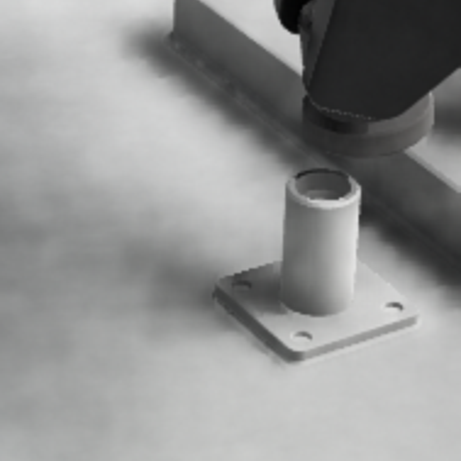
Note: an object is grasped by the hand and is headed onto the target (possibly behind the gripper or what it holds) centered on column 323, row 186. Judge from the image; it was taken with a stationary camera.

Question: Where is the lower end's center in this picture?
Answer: x=367, y=125
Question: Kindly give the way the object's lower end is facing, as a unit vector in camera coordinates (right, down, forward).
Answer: [0.18, 0.81, 0.55]
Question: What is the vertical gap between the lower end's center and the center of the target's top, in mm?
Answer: 3.7
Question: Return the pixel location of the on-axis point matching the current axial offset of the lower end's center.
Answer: x=324, y=158
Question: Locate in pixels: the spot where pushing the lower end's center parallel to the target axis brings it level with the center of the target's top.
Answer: x=365, y=153
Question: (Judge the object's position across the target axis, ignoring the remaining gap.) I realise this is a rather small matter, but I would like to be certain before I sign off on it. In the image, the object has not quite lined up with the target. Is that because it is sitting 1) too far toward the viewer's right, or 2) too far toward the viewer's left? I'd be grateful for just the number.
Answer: 1
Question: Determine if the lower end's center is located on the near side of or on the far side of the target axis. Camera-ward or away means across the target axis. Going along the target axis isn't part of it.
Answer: Far side
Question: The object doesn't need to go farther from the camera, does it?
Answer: No, it doesn't.
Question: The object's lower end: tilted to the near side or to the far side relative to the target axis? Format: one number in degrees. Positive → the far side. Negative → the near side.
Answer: +3
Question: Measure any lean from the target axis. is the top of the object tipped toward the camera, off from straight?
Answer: yes
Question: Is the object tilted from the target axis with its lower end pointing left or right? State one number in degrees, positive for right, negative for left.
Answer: +6
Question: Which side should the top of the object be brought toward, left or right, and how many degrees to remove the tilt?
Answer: Right, 6°
